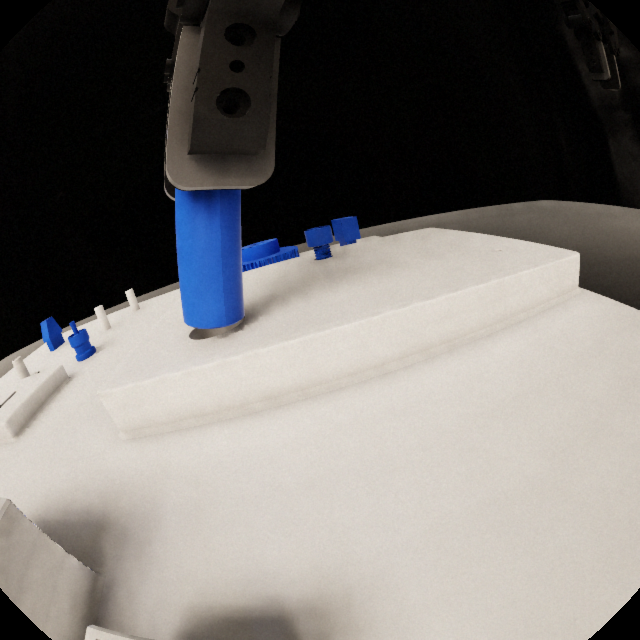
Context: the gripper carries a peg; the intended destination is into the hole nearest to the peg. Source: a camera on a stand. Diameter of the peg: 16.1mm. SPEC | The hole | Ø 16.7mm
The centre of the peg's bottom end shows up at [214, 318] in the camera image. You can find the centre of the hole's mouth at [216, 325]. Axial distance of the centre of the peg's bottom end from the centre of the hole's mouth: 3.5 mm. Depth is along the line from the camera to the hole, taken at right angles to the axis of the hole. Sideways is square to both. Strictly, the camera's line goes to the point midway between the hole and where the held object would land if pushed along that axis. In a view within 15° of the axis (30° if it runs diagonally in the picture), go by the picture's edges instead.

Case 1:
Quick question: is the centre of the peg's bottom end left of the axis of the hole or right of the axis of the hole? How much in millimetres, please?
0 mm
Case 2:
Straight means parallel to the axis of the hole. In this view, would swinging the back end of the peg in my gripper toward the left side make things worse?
No
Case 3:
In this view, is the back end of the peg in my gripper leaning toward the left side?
No
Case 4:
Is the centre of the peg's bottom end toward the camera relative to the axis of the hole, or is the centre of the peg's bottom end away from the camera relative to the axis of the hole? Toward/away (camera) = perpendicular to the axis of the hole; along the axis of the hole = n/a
toward
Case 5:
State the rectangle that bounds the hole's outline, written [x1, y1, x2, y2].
[189, 312, 244, 339]
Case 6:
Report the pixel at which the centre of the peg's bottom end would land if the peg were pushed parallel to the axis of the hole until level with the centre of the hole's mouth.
[218, 330]
